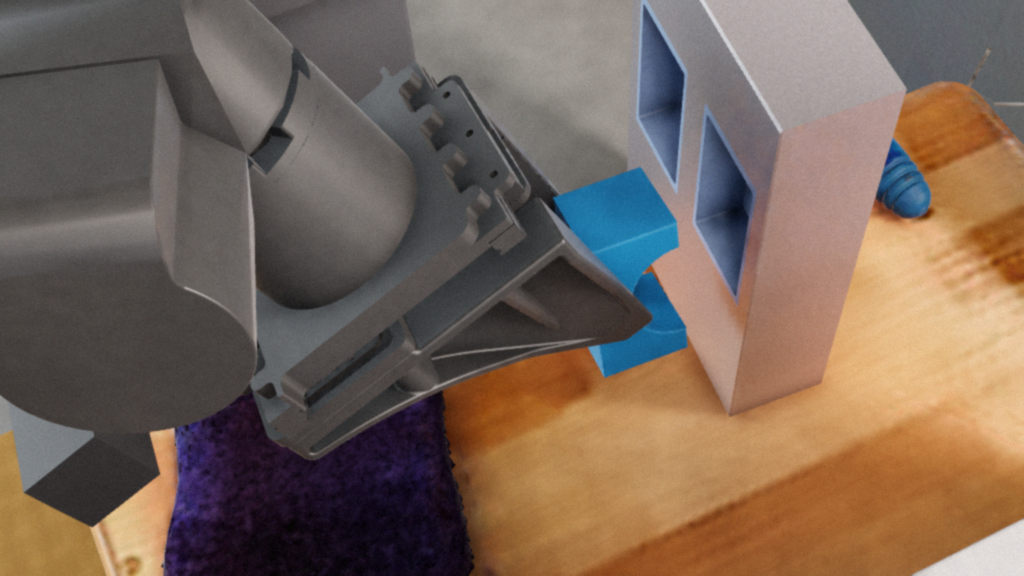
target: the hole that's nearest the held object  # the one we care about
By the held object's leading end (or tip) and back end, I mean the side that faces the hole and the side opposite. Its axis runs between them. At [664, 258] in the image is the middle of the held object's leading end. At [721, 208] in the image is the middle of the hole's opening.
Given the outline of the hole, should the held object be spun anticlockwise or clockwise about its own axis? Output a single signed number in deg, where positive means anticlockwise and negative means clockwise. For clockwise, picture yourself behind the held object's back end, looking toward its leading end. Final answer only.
-14
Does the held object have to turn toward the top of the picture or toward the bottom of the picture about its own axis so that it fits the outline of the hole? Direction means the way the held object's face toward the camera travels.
down
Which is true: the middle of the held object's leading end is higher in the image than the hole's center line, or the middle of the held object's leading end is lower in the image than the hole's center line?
lower
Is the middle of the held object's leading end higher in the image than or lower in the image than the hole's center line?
lower
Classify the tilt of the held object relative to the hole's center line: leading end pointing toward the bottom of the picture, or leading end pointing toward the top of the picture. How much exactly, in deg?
1° up
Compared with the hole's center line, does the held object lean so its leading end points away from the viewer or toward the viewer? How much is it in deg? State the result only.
1° toward
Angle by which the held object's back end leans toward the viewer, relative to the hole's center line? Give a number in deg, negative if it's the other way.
-1
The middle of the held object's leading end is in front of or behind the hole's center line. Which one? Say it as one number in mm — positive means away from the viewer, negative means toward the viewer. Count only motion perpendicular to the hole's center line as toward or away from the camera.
5.3
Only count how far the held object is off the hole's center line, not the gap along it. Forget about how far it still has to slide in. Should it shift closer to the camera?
Yes
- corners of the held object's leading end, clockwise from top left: [639, 165], [678, 222], [688, 348], [653, 290]
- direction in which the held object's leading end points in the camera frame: [0.93, -0.33, 0.14]
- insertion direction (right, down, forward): [0.93, -0.33, 0.14]
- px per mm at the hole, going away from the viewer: 0.9
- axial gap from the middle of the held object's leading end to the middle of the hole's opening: 22.4 mm
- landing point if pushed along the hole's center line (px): [726, 237]
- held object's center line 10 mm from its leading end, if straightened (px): [636, 268]
